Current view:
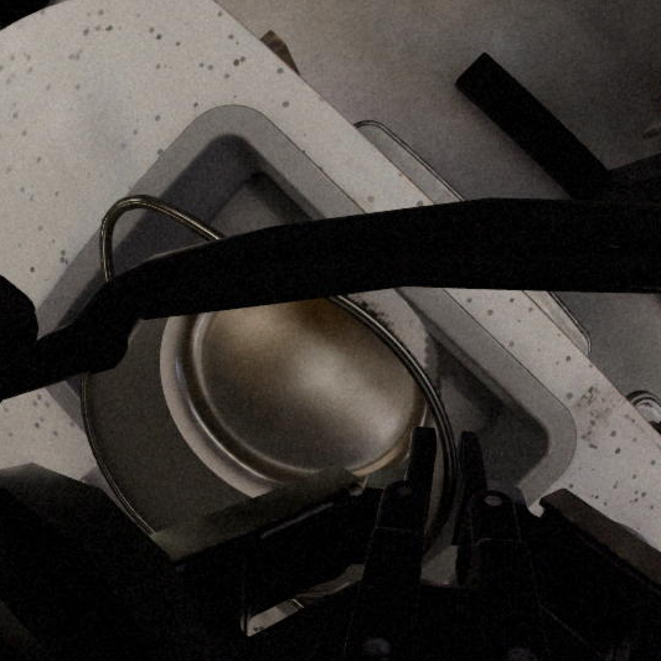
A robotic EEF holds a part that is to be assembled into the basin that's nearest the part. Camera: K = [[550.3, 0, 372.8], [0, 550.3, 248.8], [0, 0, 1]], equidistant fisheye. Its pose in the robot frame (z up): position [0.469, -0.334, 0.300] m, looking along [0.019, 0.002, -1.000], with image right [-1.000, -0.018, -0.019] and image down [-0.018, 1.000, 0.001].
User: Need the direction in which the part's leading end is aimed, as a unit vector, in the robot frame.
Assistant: [-0.16, -0.21, -0.97]
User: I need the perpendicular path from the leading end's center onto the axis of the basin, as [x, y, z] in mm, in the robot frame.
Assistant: [15.0, 21.0, 0.0]
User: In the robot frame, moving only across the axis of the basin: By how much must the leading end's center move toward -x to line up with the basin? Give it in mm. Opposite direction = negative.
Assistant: -15
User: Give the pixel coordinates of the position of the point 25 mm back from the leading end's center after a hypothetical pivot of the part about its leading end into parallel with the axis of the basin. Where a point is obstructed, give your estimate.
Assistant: [292, 396]
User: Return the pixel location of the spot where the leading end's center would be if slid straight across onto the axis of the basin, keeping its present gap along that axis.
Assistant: [267, 426]
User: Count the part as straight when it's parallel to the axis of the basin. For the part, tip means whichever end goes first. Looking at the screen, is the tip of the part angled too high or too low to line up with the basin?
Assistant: Too high
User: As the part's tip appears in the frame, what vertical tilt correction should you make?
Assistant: Tip tilted down
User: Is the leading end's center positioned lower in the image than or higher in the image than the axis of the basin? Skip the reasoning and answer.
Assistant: Higher
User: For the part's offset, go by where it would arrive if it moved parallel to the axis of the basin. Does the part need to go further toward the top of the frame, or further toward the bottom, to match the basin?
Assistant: Further toward the bottom
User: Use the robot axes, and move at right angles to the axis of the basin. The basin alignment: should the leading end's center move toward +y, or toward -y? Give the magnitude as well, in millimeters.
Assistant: 21 mm +y
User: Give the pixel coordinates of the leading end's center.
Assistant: [302, 380]
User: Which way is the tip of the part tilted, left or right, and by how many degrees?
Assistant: Right, 9 degrees
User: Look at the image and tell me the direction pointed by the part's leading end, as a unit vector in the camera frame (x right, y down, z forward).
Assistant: [0.18, -0.20, 0.96]
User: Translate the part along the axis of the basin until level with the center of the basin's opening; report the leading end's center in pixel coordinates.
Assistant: [311, 365]
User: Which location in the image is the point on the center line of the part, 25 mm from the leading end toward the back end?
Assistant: [282, 408]
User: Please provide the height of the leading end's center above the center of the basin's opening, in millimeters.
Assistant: 30
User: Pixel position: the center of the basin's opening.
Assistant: [280, 406]
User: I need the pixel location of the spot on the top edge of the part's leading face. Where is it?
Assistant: [292, 257]
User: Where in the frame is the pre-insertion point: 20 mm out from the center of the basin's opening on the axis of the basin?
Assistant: [272, 418]
